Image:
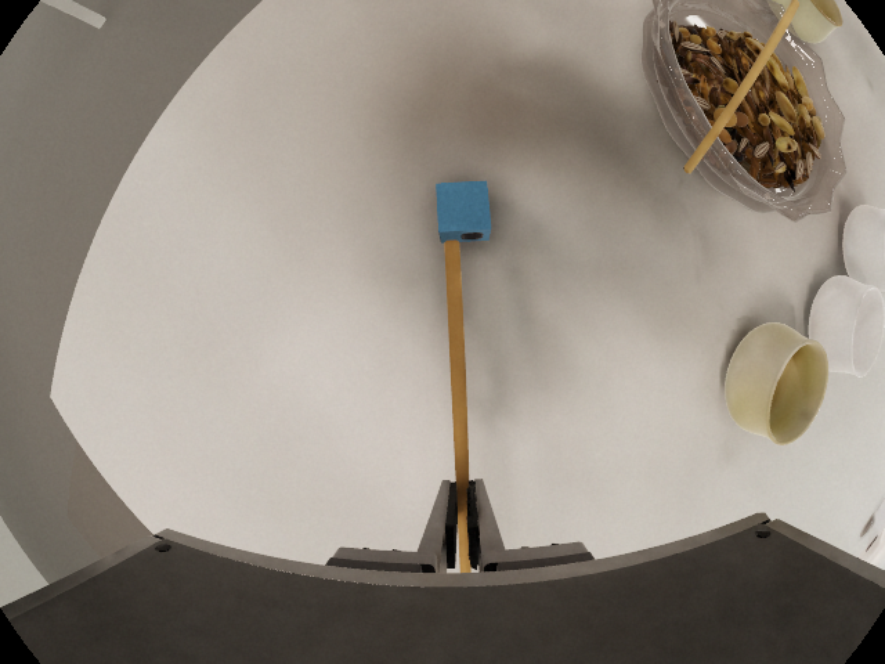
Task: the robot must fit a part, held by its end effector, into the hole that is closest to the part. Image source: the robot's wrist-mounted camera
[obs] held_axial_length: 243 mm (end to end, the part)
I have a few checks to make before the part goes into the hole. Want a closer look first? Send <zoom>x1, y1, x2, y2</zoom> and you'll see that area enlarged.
<zoom>400, 170, 540, 310</zoom>
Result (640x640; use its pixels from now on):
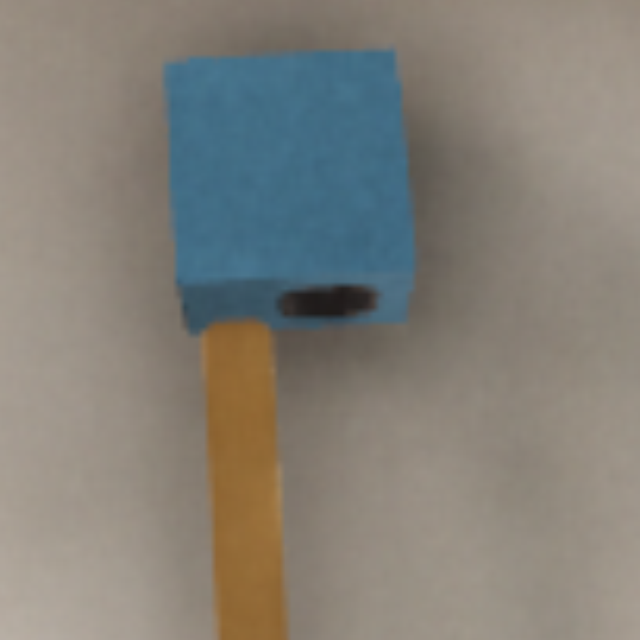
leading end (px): (236, 327)
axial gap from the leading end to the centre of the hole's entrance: 0.32 cm
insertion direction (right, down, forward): [-0.05, -1.00, 0.06]
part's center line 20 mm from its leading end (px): (247, 525)
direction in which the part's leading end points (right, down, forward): [-0.05, -1.00, 0.00]
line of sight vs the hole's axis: 72°
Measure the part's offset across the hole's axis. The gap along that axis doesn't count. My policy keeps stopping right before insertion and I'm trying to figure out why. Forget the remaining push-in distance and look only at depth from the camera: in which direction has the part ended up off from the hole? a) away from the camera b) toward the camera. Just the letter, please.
b
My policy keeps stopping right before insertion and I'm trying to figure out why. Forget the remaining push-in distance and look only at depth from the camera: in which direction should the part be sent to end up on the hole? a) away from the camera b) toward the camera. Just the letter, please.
a
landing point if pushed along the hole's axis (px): (235, 297)
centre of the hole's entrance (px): (328, 302)
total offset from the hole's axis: 1.01 cm
